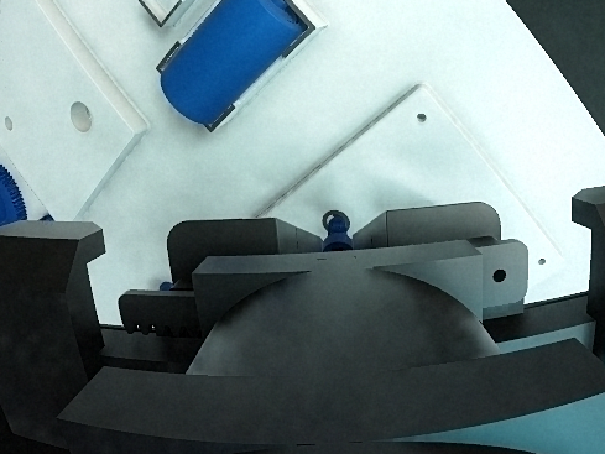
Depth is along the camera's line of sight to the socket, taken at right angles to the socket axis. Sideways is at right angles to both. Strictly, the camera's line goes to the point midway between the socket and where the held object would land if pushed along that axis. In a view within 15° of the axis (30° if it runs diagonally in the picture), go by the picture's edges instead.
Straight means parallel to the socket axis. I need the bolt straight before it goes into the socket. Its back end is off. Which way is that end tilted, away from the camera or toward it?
Toward the camera.

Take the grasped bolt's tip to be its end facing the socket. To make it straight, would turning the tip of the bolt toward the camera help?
Yes

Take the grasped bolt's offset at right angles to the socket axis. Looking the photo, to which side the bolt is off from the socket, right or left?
Right

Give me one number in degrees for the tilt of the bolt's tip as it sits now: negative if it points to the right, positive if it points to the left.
+10°

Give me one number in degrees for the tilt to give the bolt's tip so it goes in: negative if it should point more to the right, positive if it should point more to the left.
-10°

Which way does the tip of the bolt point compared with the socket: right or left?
Left

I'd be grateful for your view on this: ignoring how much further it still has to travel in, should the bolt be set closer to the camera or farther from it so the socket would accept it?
farther

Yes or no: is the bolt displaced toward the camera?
Yes
